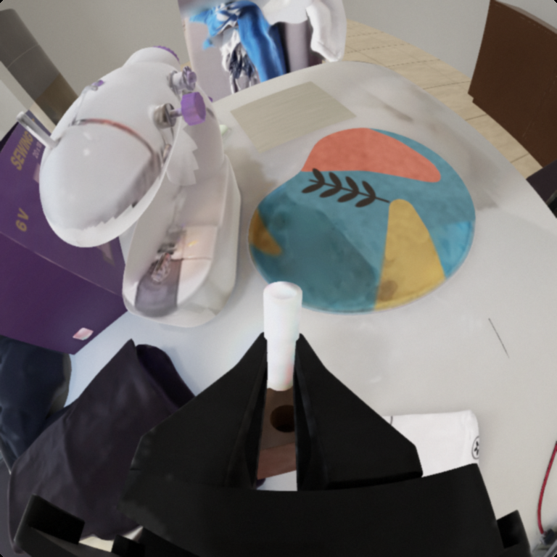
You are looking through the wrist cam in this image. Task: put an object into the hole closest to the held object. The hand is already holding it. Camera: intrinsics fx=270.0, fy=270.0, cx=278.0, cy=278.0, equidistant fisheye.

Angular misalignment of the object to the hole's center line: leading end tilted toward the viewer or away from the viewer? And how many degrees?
5° away

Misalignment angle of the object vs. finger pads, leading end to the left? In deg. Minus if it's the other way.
0

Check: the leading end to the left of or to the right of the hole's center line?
Left

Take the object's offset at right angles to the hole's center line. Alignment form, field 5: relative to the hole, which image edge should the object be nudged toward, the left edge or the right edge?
Right edge
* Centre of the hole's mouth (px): [287, 418]
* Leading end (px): [280, 379]
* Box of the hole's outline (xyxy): [269, 405, 304, 432]
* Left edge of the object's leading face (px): [265, 379]
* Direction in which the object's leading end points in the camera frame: [-0.02, 0.87, 0.50]
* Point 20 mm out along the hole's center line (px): [287, 395]
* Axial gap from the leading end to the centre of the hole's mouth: 31 mm
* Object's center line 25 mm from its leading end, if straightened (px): [279, 338]
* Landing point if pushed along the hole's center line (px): [280, 417]
